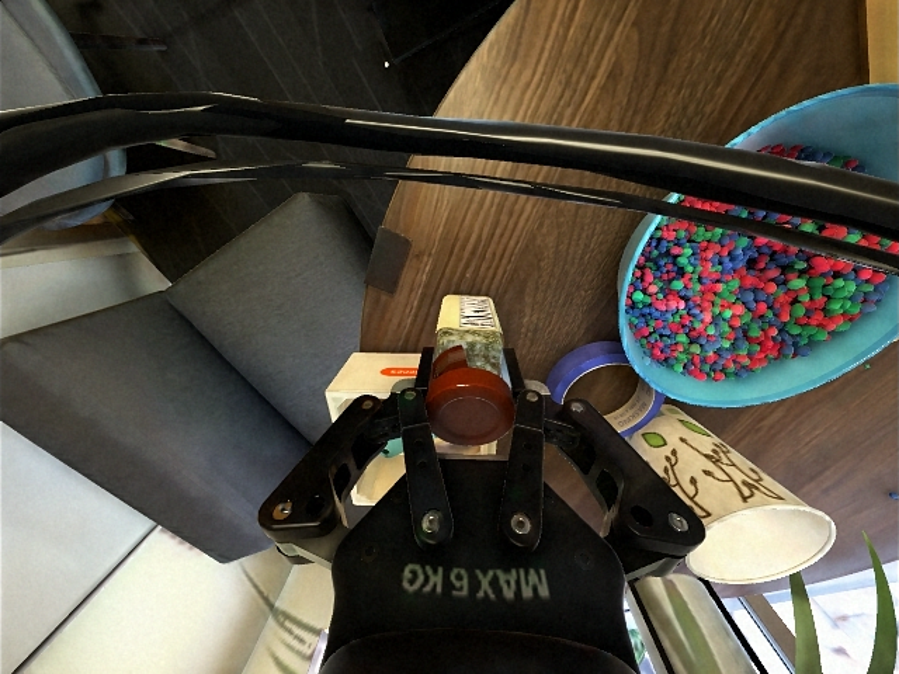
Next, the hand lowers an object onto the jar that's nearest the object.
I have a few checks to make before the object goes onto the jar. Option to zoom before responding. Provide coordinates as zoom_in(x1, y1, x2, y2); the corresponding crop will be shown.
zoom_in(390, 300, 540, 450)
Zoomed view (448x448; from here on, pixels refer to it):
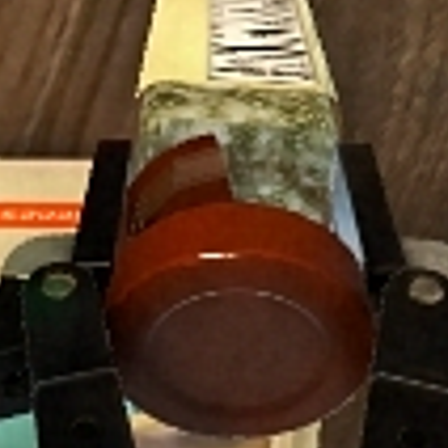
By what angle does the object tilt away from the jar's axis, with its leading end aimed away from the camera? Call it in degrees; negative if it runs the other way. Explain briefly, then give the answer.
If it were straight, the object would be seen about 38° from end-on
It's seen about 46° from end-on
Its back end leans 46 - 38 = 8° away from the camera, so its leading end points towards the camera
Final answer: -8
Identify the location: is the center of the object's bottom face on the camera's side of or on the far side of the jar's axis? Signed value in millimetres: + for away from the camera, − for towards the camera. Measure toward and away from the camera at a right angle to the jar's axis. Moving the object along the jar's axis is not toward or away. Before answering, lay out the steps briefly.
Leading end at (235, 301), jar at (233, 263)
Gap along the axis ≈ 8.3 mm
Pushed straight on, it lands at (234, 271)
Its miss has a component of 8.4 px away from the camera
Scale that way ≈ 4.57 px/mm
Offset = 8.4 / 4.57 = 1.8 mm
Final answer: +1.8
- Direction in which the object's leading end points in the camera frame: [0.04, -0.55, 0.83]
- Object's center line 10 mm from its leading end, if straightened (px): (237, 340)
